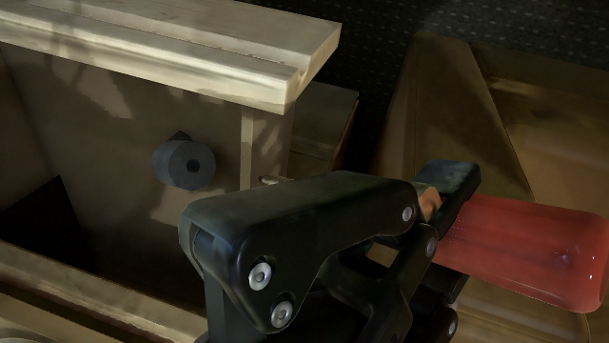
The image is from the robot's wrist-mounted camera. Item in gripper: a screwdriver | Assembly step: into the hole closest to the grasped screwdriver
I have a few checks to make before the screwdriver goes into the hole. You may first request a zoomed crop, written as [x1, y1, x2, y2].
[160, 110, 290, 240]
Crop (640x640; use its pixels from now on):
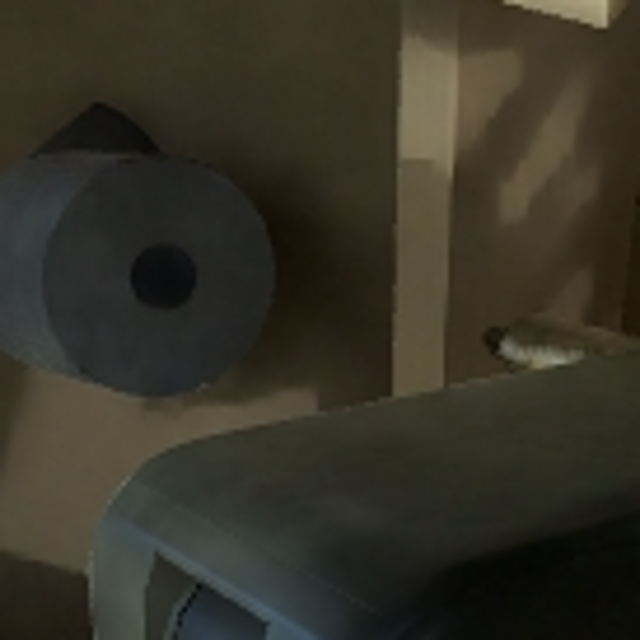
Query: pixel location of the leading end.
(485, 335)
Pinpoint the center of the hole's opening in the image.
(163, 277)
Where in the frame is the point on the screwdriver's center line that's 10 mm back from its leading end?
(525, 345)
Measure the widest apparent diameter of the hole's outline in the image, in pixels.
69
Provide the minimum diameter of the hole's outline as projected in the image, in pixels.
65
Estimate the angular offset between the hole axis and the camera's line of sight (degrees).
24
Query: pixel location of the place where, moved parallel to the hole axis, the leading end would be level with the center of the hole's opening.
(191, 285)
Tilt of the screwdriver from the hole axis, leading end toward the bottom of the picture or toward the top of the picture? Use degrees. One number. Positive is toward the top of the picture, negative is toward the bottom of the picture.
+3
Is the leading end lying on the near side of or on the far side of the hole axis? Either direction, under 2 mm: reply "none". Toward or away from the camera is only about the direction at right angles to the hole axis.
far side
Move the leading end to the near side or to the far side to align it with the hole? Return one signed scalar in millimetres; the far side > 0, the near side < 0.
-6
